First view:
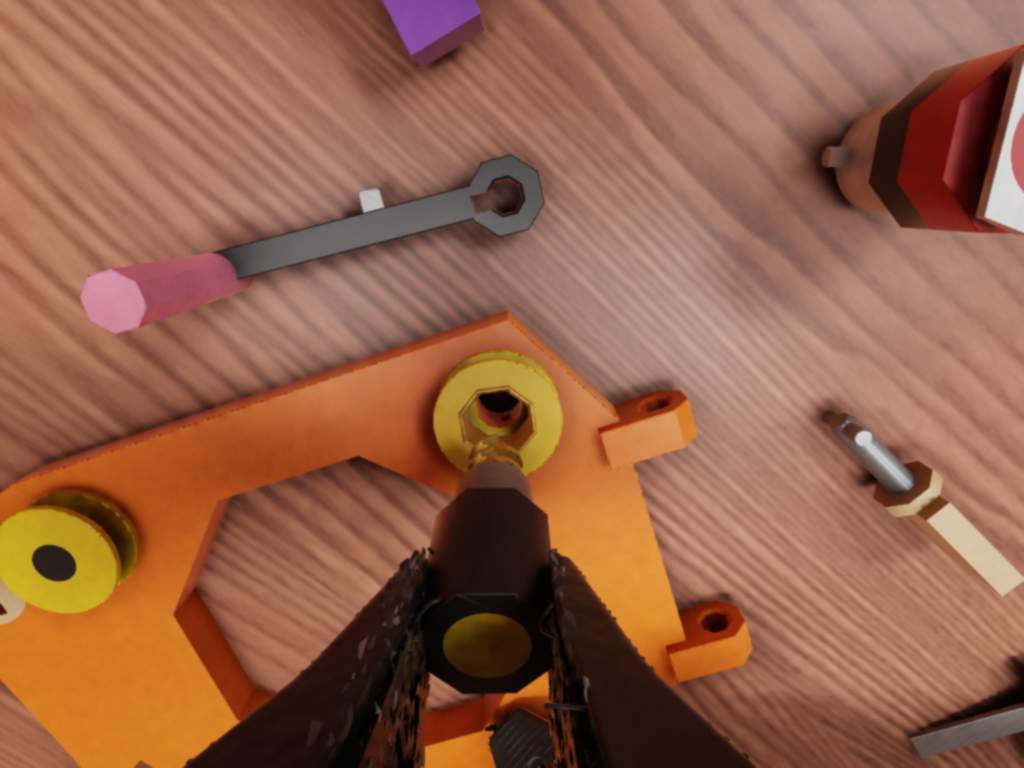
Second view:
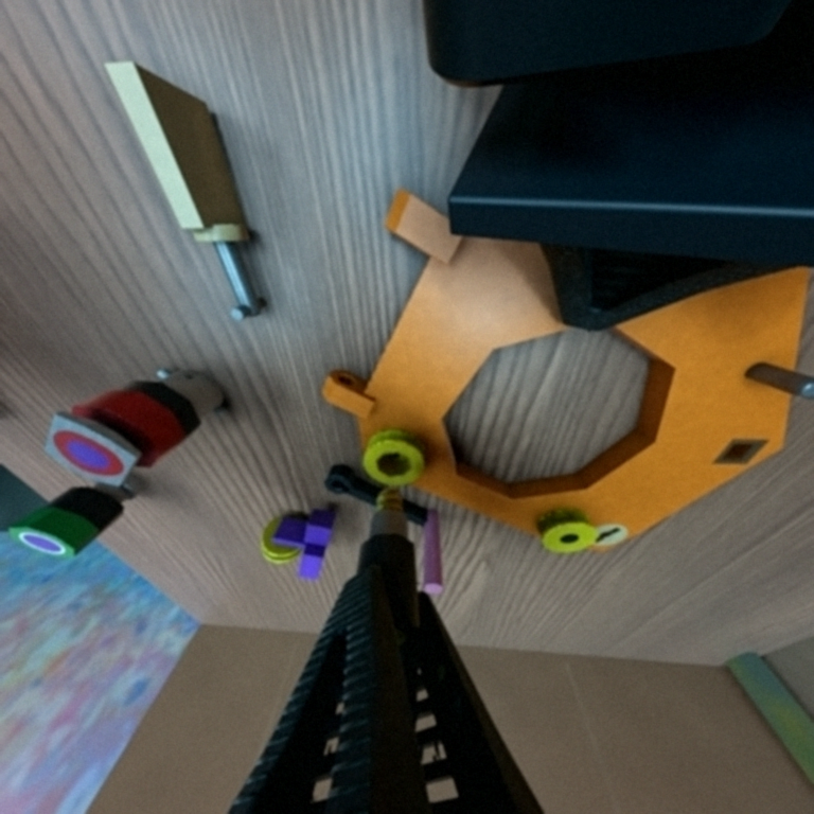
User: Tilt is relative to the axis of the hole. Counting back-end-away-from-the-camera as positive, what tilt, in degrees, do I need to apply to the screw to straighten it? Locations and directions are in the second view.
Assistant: 5 degrees

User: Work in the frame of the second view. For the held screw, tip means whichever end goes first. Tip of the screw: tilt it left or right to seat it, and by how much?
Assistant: Right by 5°

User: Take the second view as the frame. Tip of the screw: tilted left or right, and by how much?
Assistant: Left by 5°
